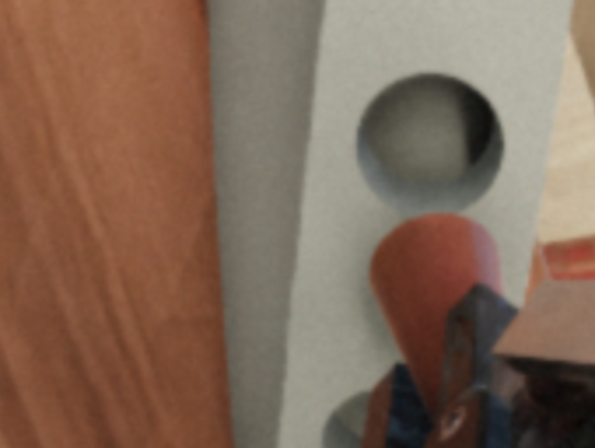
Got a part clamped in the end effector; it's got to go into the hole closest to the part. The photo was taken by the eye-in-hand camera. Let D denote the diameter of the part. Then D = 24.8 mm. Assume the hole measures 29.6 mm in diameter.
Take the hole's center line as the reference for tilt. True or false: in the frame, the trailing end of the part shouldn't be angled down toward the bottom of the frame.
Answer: True
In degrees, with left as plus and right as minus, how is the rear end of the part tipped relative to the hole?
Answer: -8°
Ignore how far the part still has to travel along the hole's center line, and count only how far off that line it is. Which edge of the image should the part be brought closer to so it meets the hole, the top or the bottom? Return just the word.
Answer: top
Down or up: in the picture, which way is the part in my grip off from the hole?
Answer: down
